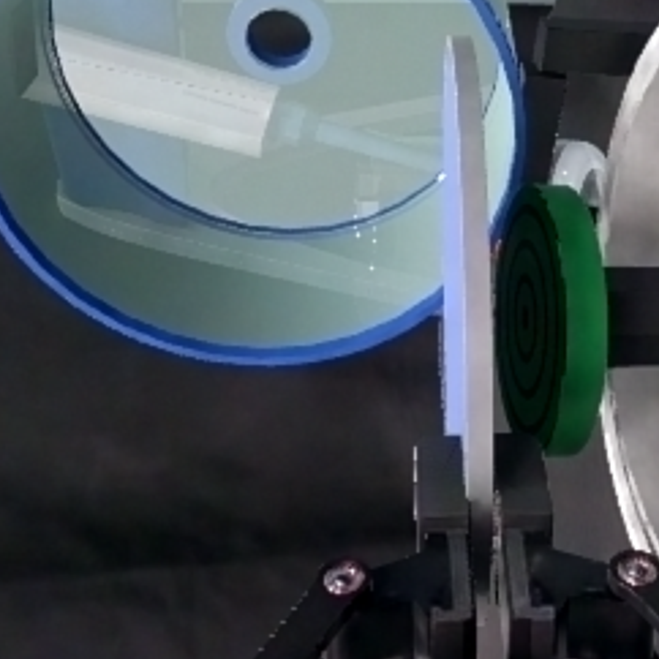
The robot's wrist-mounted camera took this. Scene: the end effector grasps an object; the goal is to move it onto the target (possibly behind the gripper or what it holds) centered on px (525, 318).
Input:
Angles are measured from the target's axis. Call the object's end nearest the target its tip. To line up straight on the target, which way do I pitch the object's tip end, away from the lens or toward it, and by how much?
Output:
Away from the lens, 9°
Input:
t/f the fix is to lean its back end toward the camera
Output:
true
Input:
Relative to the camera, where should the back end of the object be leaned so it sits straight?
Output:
Toward the camera
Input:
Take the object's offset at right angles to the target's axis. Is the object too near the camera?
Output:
Yes
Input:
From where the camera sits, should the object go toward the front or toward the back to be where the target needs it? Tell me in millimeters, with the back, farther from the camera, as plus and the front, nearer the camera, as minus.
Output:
+4.1 mm
